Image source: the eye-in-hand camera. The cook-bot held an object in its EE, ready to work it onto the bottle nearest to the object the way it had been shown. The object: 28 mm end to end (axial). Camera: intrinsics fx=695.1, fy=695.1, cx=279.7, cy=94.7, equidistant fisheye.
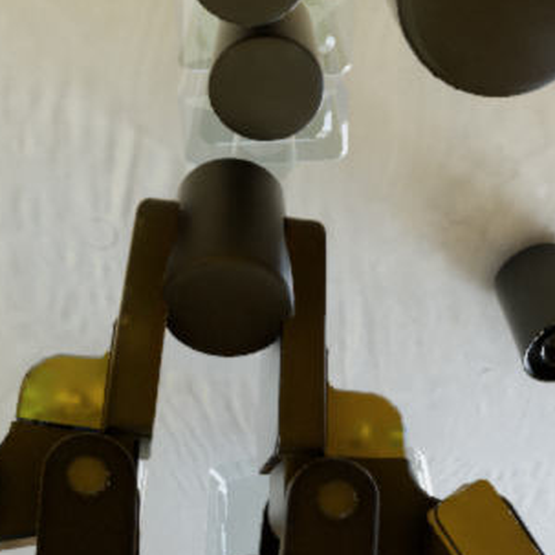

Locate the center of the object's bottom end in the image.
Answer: (230, 206)
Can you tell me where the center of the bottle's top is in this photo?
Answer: (264, 157)
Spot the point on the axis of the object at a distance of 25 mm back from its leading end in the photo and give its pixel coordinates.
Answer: (226, 300)
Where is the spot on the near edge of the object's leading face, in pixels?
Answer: (231, 157)
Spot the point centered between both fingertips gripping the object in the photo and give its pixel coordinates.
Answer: (227, 235)
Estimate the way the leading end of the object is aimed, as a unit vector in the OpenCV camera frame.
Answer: [-0.04, -0.41, 0.91]
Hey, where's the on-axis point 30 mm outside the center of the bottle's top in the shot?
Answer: (265, 252)
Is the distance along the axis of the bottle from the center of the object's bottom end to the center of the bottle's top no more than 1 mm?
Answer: no
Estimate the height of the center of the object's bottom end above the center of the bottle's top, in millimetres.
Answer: 18.4 mm
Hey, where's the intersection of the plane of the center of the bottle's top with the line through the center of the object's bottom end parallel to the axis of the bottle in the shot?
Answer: (234, 153)
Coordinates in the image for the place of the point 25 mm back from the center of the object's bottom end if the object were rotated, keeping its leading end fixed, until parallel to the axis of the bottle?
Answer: (224, 303)
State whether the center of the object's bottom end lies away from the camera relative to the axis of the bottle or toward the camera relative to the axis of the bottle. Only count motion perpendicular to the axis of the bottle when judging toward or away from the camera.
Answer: toward
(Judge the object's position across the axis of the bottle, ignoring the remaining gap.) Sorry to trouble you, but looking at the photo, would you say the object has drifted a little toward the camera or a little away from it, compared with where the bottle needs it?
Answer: toward
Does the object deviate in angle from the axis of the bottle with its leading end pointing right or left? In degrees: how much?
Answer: left, 1 deg
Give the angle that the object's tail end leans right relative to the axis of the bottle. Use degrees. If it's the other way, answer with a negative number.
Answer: +1
